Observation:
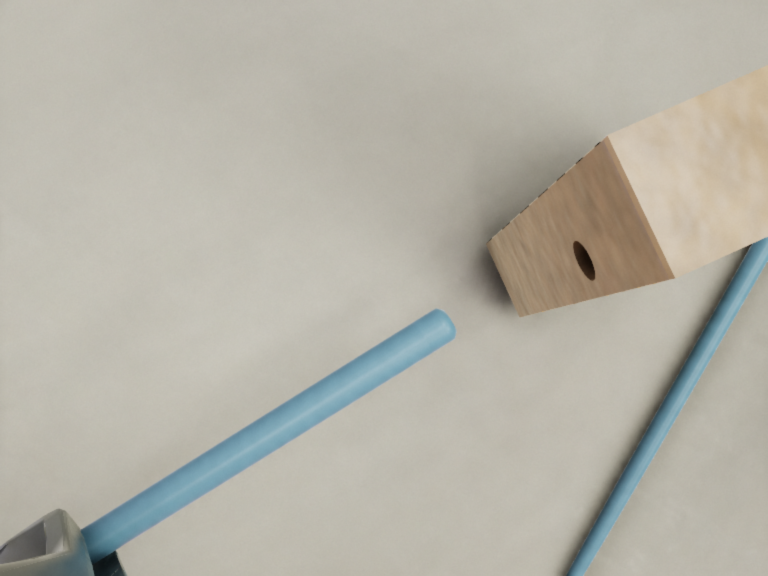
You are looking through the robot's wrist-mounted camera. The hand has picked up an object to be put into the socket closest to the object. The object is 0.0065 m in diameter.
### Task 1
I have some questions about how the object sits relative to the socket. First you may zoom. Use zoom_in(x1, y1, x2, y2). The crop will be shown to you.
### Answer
zoom_in(240, 70, 690, 520)
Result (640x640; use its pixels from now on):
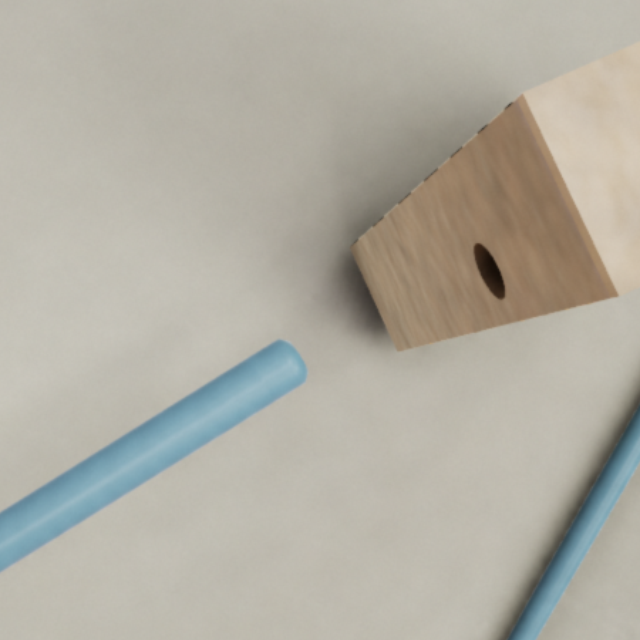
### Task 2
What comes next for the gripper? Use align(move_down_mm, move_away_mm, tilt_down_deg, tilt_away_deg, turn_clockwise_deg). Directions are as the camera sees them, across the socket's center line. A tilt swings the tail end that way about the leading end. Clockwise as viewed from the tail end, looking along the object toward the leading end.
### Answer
align(0.0, 6.8, -8, 1, 0)
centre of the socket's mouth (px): [489, 271]
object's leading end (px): [298, 356]
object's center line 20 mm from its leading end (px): [164, 440]
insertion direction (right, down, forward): [0.91, -0.40, 0.07]
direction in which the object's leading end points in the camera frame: [0.85, -0.52, 0.09]
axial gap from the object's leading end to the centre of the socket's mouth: 29.3 mm
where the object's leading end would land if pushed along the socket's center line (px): [504, 264]
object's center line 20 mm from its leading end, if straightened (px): [154, 421]
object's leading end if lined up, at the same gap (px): [292, 359]
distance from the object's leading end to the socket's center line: 6.8 mm
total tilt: 8 degrees
